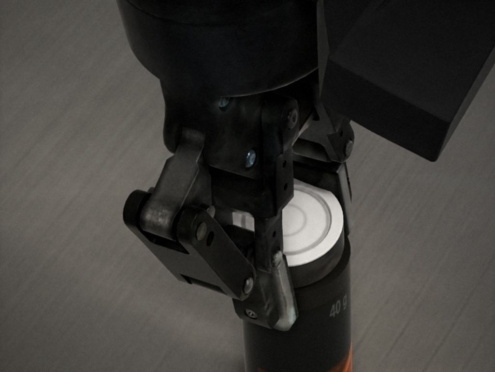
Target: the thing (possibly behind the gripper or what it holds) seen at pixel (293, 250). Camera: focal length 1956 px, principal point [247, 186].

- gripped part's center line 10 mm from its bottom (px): [285, 225]
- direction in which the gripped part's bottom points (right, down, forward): [0.06, 0.65, 0.76]
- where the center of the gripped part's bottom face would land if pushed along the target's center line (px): [287, 249]
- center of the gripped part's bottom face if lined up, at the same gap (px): [293, 244]
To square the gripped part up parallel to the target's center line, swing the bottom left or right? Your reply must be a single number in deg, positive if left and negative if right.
1
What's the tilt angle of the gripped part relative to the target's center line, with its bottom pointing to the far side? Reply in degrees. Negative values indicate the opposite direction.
4
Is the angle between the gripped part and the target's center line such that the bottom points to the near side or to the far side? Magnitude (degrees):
4° to the far side
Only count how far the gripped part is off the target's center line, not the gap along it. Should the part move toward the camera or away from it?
toward
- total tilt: 4°
